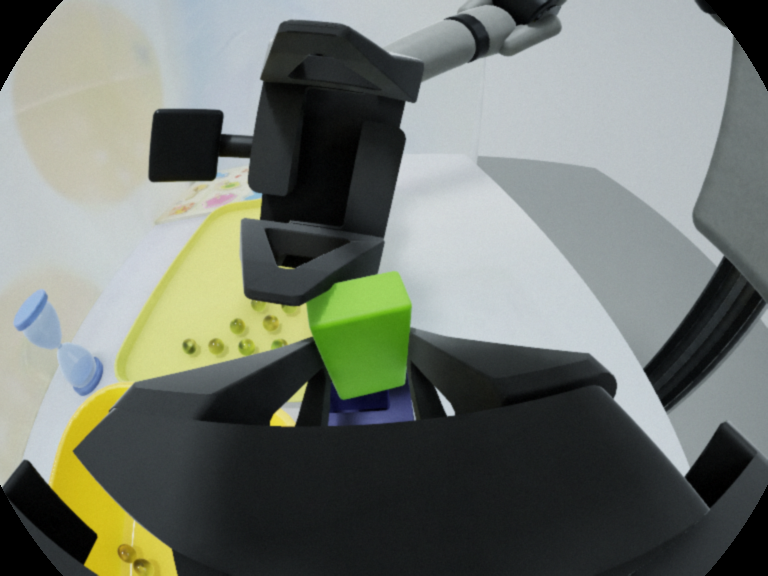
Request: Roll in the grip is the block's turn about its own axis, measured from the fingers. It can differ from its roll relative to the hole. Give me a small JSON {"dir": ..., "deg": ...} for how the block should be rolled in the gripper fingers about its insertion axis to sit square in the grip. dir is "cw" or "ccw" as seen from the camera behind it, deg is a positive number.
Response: {"dir": "cw", "deg": 10}
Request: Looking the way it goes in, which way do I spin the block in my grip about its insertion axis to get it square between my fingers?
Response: Clockwise
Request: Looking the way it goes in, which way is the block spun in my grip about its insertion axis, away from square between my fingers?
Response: Counterclockwise
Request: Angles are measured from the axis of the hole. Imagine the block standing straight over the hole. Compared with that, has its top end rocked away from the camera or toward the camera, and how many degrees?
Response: Toward the camera, 7 degrees.
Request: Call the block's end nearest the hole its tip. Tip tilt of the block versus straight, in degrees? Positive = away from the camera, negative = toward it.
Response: +7°
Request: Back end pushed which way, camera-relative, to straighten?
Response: Away from the camera.
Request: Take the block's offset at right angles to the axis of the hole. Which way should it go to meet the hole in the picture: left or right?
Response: Left
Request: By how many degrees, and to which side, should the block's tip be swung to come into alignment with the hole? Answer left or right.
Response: 2 degrees, left
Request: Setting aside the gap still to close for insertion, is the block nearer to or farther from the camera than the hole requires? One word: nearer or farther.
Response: farther
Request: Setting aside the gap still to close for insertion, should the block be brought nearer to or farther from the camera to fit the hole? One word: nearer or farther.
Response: nearer
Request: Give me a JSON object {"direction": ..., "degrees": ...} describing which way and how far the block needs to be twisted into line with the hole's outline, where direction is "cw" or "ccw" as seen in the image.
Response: {"direction": "cw", "degrees": 10}
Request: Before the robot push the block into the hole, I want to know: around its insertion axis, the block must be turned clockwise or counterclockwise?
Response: Clockwise
